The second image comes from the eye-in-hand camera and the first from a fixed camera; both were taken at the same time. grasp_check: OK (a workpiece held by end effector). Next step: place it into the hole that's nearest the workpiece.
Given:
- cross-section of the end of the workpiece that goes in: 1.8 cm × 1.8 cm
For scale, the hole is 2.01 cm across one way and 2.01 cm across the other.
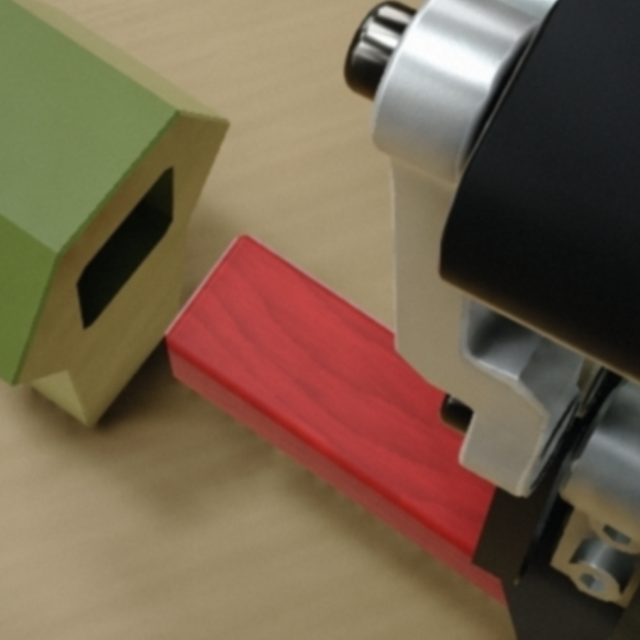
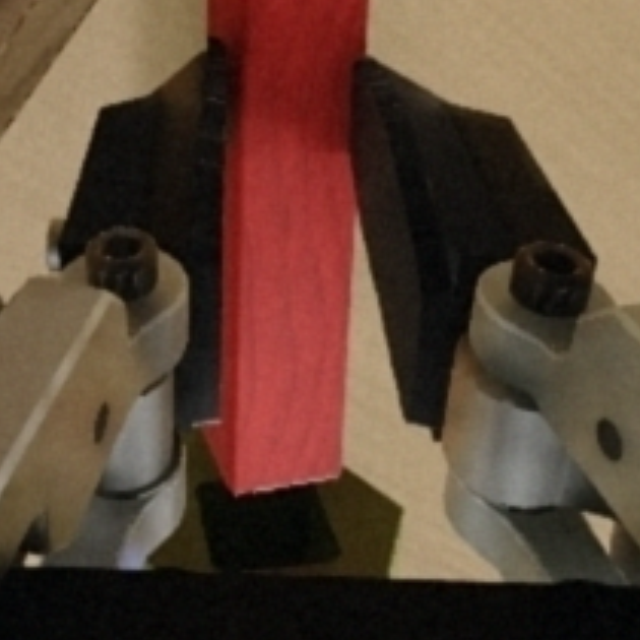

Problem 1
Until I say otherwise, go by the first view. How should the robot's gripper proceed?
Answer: Turn the workpiece 6° clockwise, as seen from its rear end. Then guide it straight in.
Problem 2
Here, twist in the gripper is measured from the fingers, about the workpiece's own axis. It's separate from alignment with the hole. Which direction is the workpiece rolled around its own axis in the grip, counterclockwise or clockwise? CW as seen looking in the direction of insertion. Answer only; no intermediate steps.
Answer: Counterclockwise
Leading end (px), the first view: (202, 300)
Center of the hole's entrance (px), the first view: (127, 249)
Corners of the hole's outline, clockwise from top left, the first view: (173, 159), (173, 224), (84, 334), (75, 278)
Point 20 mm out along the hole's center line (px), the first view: (252, 335)
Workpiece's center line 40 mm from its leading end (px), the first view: (463, 478)
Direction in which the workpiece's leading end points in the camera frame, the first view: [-0.82, -0.55, 0.17]
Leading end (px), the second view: (268, 454)
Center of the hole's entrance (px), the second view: (264, 519)
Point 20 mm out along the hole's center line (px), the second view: (270, 409)
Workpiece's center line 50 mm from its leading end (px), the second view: (279, 148)
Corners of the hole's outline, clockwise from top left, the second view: (192, 482), (308, 472), (345, 561), (213, 574)
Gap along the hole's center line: 12 mm
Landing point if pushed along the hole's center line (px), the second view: (265, 519)
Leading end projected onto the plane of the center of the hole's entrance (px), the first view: (127, 249)
